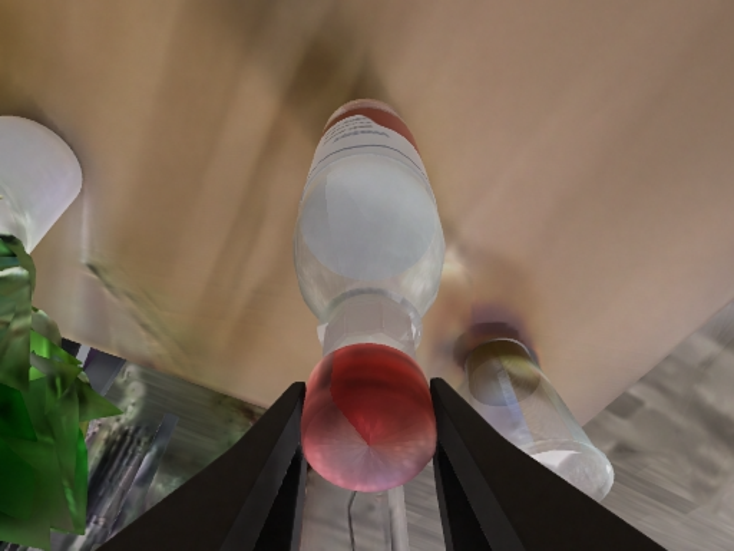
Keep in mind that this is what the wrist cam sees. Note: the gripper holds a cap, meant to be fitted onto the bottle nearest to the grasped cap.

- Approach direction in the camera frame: [-0.01, -0.53, 0.85]
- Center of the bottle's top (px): (370, 366)
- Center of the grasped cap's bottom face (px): (368, 395)
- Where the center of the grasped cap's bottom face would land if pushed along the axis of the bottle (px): (367, 370)
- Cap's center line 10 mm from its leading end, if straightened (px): (368, 427)
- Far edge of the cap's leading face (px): (369, 442)
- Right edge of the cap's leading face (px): (430, 393)
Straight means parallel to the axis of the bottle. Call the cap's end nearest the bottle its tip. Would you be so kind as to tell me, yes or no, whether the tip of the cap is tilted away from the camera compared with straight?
Yes
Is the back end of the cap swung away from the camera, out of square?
No
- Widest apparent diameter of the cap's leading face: 123 px
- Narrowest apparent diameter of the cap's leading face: 99 px
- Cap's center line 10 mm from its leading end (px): (369, 423)
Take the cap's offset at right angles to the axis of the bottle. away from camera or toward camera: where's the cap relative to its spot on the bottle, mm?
away from camera, 1.6 mm
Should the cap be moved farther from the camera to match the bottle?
No
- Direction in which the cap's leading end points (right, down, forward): [-0.02, -0.42, 0.91]
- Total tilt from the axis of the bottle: 7 degrees
